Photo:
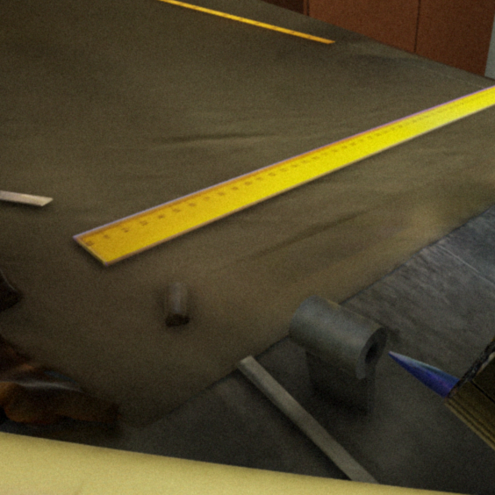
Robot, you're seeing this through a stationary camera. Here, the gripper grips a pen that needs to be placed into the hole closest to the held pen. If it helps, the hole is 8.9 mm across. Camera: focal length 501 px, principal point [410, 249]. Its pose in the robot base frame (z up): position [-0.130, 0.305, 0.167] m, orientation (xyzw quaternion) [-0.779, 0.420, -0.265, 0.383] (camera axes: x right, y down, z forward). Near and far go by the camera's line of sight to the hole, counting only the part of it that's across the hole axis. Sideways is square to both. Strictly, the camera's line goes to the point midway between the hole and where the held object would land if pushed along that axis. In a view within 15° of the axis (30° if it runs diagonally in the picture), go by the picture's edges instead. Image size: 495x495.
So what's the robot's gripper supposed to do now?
Tilt the pen's rear end 3° toward the top of the picture and 3° further from the camera, pivoting on its leading end. Shift the pen 2.8 mm toward the bottom of the picture and 1.9 mm further from the camera. Then guide it straight in.
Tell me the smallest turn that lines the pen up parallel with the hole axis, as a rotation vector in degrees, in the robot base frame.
[0, 0, 4]
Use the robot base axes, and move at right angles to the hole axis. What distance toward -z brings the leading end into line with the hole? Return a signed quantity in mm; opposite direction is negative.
+3.2
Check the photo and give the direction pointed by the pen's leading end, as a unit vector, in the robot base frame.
[0.06, 1.00, 0.00]
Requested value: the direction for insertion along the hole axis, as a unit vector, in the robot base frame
[0.00, 1.00, 0.00]
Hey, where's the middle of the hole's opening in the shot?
[372, 353]
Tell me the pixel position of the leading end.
[388, 352]
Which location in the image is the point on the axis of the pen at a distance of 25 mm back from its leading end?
[450, 388]
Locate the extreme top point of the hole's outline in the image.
[377, 341]
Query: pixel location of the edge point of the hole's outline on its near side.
[367, 351]
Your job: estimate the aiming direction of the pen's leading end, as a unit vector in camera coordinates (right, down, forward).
[-0.82, -0.38, 0.42]
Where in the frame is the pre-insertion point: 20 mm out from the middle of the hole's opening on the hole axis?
[420, 378]
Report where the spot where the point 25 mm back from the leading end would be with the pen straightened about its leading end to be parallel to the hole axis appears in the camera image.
[452, 385]
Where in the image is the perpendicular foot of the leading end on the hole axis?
[386, 360]
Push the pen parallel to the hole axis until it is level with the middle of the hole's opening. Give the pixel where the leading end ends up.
[373, 345]
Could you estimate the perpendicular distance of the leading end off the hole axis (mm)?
3.4 mm
